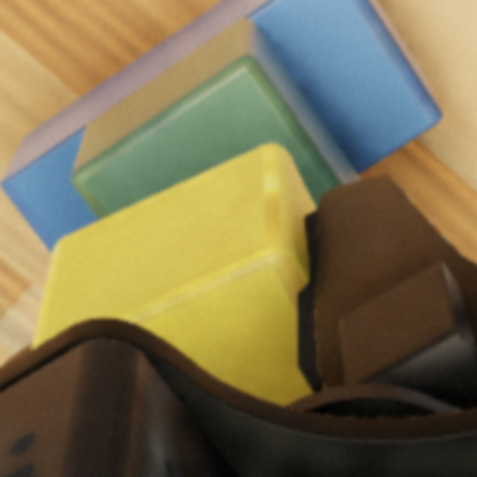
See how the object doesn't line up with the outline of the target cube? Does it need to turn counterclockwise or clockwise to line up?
counterclockwise

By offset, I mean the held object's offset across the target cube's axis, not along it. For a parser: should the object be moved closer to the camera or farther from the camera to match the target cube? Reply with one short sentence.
It should be moved closer to the camera.

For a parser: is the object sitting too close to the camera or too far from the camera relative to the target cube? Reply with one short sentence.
It is too far from the camera.

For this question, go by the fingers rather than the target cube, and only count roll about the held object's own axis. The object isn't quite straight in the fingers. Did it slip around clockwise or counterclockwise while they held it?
It slipped around clockwise, 7 degrees.

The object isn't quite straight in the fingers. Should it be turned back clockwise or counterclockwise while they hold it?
It should be turned back counterclockwise, 7 degrees.

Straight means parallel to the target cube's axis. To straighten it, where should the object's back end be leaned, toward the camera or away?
It should be leaned toward the camera.

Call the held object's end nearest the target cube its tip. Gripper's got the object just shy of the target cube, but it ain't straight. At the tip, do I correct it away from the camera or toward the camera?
Away
